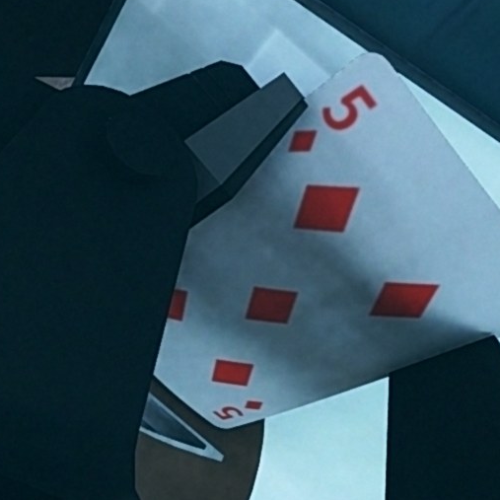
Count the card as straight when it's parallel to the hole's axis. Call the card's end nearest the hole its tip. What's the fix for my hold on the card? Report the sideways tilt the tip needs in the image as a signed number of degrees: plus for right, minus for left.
16.2°
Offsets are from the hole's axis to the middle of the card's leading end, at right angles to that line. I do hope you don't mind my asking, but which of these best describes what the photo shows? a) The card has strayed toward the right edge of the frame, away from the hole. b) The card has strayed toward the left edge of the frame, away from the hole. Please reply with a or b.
a
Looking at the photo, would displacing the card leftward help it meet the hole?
Yes
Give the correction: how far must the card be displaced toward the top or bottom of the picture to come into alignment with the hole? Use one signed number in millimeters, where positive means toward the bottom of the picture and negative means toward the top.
+5 mm
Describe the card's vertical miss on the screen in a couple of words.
Too far up
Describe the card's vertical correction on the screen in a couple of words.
Move it down
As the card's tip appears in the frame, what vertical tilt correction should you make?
Tip tilted up
